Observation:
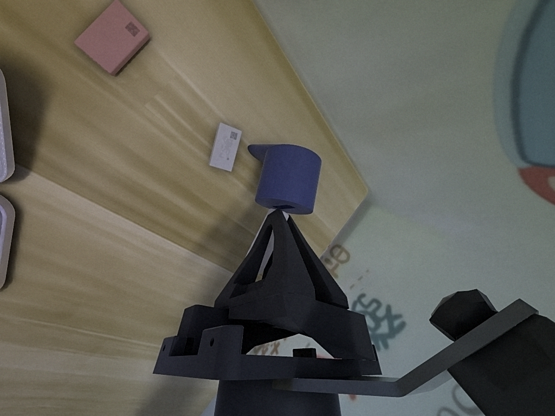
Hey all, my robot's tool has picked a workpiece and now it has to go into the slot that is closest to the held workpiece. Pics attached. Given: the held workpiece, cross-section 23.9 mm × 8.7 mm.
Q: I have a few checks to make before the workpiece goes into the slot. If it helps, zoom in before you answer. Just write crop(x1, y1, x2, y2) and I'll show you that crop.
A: crop(230, 160, 330, 260)
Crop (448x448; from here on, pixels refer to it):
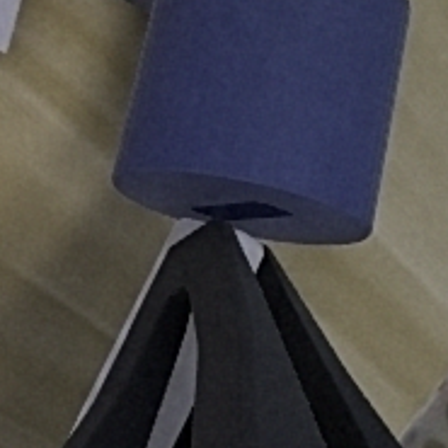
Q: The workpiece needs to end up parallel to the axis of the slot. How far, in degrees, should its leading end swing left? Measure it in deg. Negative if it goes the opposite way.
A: 14
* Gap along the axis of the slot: 5 mm
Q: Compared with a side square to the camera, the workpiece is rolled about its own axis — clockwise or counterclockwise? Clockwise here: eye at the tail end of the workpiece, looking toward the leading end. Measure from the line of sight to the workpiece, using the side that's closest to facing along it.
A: Clockwise
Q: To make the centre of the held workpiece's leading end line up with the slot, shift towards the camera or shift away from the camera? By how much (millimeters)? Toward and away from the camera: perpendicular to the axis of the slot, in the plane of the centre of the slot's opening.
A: Unclear from this view: somewhere between 5 mm towards and 5 mm away. A closer look or another angle would help.
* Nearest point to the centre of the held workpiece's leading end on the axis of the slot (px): [234, 235]
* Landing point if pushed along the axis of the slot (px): [227, 204]
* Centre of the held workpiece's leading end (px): [221, 229]
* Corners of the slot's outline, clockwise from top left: [185, 208], [258, 200], [299, 215], [223, 221]
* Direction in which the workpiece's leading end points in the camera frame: [0.43, -0.89, 0.15]
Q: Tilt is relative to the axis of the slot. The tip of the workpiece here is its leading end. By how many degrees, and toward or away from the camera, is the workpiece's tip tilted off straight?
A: 2 degrees, toward the camera.
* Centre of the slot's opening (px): [239, 211]
